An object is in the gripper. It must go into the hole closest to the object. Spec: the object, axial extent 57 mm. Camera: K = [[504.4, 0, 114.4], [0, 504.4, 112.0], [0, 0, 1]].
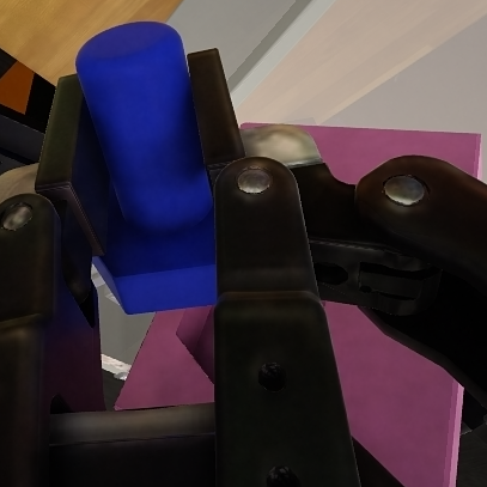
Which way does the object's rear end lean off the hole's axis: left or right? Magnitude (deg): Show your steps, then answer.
Leading end at (177, 238)
50 mm back along its center line: (132, 68)
If it were straight, that would be at (90, 98)
The difference has a component of 51.5 px right
At about 4.86 px/mm, that's 51.5 / 4.86 = 10.6 mm
Its rear end leans asin(10.6 / 50) = 12° that way, so its leading end points left
Final answer: right, 12°

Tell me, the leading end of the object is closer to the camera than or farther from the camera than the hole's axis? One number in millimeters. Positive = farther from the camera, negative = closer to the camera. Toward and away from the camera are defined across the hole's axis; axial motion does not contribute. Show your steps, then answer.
Leading end at (177, 238), hole at (247, 317)
Gap along the axis ≈ 58.1 mm
Pushed straight in, it lands at (239, 340)
Its miss has a component of 15.2 px closer to the camera
Scale that way ≈ 2.99 px/mm
Offset = 15.2 / 2.99 = 5.1 mm
Final answer: -5.1
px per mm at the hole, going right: 3.0
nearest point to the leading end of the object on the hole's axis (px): (188, 213)
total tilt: 13°
